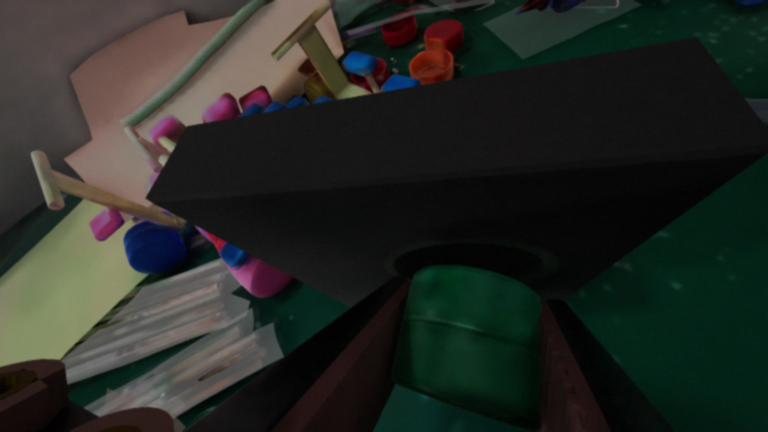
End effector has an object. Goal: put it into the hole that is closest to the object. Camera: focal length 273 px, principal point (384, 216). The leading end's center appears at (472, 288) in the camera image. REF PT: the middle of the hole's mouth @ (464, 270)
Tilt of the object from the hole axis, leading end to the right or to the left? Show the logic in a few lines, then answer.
Leading end at (472, 288)
20 mm back along its center line: (460, 372)
If it were straight, that would be at (478, 375)
The difference has a component of 17.1 px to the left
At about 4.59 px/mm, that's 17.1 / 4.59 = 3.7 mm
Its back end leans asin(3.7 / 20) = 11° that way, so its leading end points to the right
Final answer: Right
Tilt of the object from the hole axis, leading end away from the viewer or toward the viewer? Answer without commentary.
Away
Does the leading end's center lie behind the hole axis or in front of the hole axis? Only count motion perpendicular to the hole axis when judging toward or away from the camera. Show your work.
Leading end at (472, 288), hole at (464, 270)
Gap along the axis ≈ 4.1 mm
Pushed straight in, it lands at (471, 273)
Its miss has a component of 3.0 px away from the viewer
Scale that way ≈ 1.13 px/mm
Offset = 3.0 / 1.13 = 2.7 mm
Final answer: Behind
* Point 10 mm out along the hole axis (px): (466, 309)
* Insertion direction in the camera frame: [0.09, -0.88, 0.47]
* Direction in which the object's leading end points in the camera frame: [0.29, -0.83, 0.47]
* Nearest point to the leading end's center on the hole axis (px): (464, 285)
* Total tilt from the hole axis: 12°
